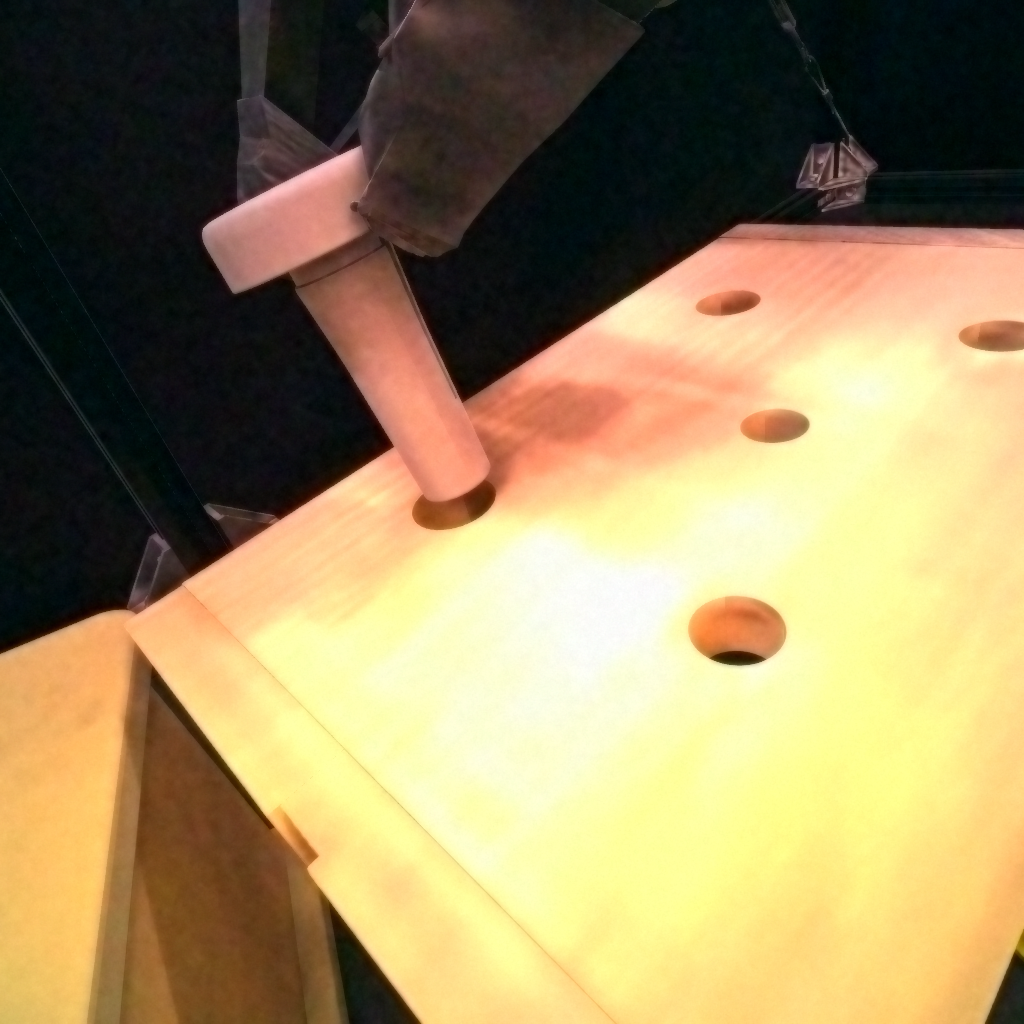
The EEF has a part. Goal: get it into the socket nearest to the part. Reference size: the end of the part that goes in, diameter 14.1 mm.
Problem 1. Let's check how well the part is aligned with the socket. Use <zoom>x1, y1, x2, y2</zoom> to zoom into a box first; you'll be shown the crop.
<zoom>200, 220, 580, 600</zoom>
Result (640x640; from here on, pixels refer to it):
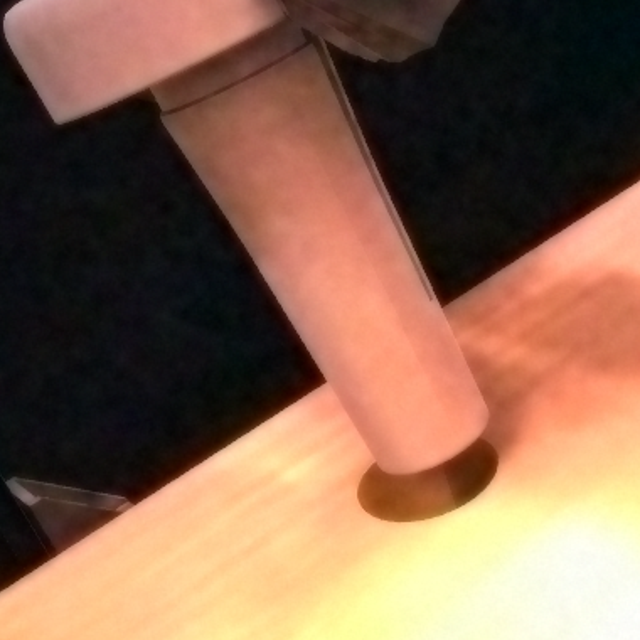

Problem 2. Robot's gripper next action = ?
Swing the part's tail end 9° to the right and 8° nearer to the camera, pivoting on its bottom. Shift the part 2.1 mm to the left and 1.3 mm nearer to the camera. Then slide it straight in.
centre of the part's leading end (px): (434, 440)
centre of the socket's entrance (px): (427, 475)
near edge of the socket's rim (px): (440, 515)
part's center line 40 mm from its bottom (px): (254, 101)
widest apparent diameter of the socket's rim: 146 px
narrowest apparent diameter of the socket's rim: 79 px
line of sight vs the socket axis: 57°
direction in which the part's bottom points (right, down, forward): [0.40, 0.79, 0.47]
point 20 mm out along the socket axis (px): (374, 320)
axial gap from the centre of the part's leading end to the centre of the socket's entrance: 3.3 mm
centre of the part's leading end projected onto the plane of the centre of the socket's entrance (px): (442, 463)
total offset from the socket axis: 2.4 mm
